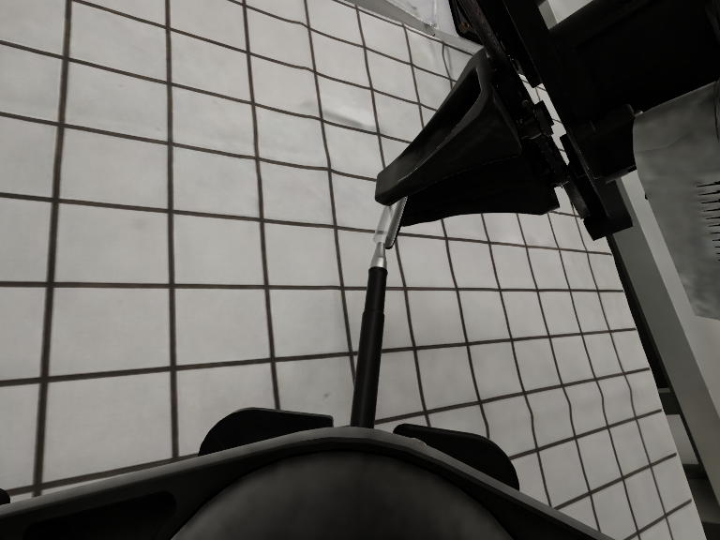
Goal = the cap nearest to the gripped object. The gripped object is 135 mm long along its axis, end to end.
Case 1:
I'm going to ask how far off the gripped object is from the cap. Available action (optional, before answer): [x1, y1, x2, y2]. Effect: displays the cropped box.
[330, 190, 440, 300]
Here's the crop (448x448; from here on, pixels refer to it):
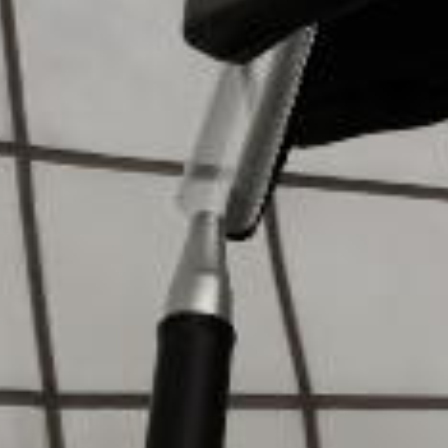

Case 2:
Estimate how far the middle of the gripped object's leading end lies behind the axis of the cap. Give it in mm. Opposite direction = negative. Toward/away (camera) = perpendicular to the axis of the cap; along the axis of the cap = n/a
-3

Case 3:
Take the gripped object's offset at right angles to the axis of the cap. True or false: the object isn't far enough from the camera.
True

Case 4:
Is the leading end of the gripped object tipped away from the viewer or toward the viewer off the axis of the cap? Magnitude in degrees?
Away, 3°

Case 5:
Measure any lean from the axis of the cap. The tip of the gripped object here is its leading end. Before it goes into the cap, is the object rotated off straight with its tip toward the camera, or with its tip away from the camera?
It's rotated with its tip away from the camera.

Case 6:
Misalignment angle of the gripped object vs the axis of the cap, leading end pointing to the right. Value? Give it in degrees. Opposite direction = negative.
-10
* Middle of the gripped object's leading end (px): (208, 218)
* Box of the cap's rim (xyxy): [178, 182, 253, 232]
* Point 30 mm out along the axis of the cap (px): (143, 427)
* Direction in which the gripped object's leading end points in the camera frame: [0.11, -0.83, 0.54]
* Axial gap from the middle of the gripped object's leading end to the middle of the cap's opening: 4 mm
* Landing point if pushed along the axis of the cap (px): (217, 189)
